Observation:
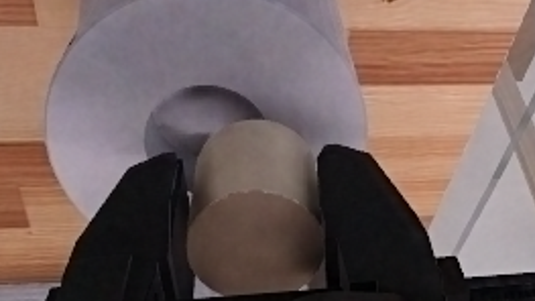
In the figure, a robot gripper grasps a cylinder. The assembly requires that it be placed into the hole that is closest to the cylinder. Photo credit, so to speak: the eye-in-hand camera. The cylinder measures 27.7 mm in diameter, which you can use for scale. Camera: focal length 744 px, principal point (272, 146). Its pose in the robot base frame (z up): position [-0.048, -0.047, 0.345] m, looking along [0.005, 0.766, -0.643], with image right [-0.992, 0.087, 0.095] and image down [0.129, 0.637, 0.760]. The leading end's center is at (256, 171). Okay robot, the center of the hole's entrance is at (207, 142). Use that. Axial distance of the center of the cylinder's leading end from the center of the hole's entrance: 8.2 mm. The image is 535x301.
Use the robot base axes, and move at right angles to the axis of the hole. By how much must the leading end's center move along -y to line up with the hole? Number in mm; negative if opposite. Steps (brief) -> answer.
Move right ≈ -11.7 mm, along [-0.98, 0.16, 0.09]
Move farther from the camera ≈ -2.5 mm, along [0.18, 0.93, 0.33]
y: -11.7 × 0.16 + -2.5 × 0.93 = -4.2 mm
Answer: 4.2

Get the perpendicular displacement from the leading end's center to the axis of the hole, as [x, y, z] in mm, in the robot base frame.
[11.1, -4.2, -1.9]

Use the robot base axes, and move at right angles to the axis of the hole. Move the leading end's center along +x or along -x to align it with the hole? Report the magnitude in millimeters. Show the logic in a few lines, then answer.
Move right ≈ -11.7 mm, along [-0.98, 0.16, 0.09]
Move farther from the camera ≈ -2.5 mm, along [0.18, 0.93, 0.33]
x: -11.7 × -0.98 + -2.5 × 0.18 = 11.0 mm
Answer: 11.0 mm +x

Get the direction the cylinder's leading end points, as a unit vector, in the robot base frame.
[-0.04, 0.35, -0.93]

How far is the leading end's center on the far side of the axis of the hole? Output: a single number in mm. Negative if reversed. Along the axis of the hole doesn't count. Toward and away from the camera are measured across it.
2.5

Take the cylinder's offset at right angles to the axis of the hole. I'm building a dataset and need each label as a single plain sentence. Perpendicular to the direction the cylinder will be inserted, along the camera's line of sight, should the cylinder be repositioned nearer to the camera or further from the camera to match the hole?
It should be repositioned nearer to the camera.

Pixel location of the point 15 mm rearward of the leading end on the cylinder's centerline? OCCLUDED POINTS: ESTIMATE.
(255, 208)

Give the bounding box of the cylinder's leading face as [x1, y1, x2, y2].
[196, 118, 315, 220]

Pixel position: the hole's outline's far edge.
(205, 195)

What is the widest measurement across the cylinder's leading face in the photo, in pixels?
120

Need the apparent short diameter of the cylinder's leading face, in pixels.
102

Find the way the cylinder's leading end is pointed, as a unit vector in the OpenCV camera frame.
[-0.02, -0.49, 0.87]

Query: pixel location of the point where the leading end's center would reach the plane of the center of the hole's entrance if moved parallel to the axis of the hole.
(255, 153)

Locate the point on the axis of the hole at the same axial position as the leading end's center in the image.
(205, 160)
